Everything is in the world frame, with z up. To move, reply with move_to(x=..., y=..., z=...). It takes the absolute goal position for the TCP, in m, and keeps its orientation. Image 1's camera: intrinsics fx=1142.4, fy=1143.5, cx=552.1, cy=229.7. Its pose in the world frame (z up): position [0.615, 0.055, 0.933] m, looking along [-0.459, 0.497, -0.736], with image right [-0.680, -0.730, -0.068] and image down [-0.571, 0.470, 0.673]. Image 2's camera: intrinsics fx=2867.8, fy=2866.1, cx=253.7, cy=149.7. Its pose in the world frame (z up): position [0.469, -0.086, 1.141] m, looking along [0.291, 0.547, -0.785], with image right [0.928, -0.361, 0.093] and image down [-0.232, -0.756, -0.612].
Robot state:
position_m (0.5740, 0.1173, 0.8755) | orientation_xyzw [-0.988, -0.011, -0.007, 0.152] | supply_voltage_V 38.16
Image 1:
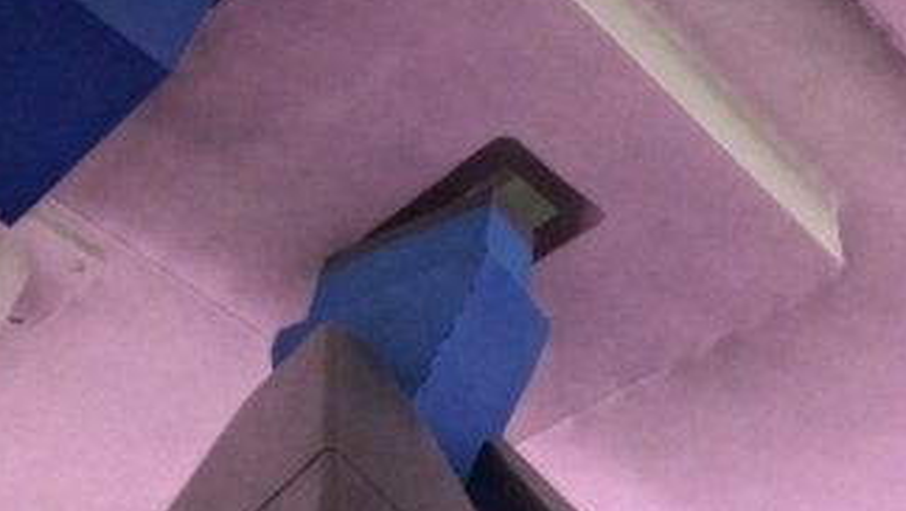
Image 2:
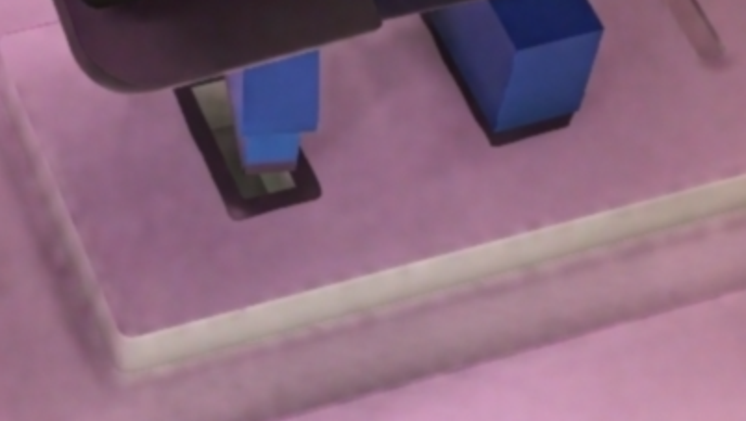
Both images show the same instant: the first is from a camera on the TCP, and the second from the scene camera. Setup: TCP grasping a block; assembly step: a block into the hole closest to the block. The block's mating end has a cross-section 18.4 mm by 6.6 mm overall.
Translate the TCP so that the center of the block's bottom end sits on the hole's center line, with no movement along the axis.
move_to(x=0.5717, y=0.1160, z=0.8755)
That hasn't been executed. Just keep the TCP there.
move_to(x=0.5740, y=0.1173, z=0.8755)
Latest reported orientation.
[-0.988, -0.011, -0.007, 0.152]
